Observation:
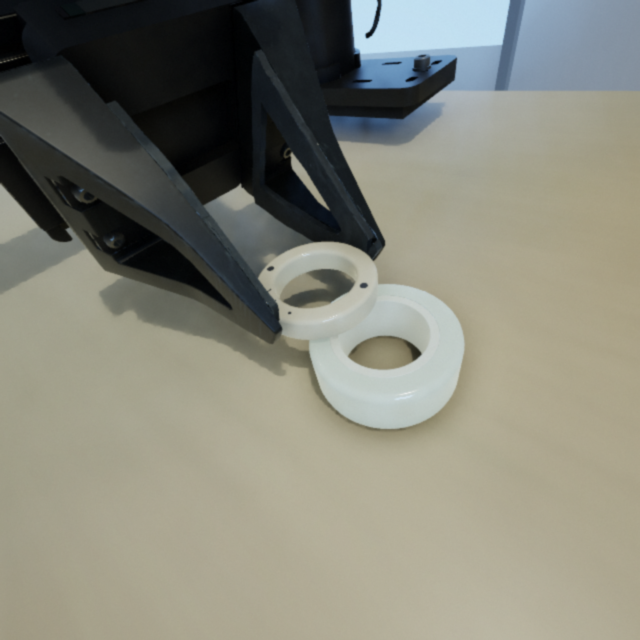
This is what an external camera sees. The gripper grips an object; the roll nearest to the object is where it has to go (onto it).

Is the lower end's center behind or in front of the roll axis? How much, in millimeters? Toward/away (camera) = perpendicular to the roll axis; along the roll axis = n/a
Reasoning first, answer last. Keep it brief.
Lower end at (318, 295), roll at (382, 332)
Gap along the axis ≈ 0.7 mm
Pushed straight on, it lands at (319, 297)
Its miss has a component of 43.9 px away from the viewer
Scale that way ≈ 2.32 px/mm
Offset = 43.9 / 2.32 = 18.9 mm
So: 18.9 mm behind
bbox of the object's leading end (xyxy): [261, 259, 378, 341]
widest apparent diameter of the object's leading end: 119 px
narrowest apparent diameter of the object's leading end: 80 px
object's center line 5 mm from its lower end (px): (316, 284)
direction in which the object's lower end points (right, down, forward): [0.16, 0.67, 0.72]
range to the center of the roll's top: 9.9 cm
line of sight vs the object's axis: 48 degrees
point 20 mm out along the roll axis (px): (380, 278)
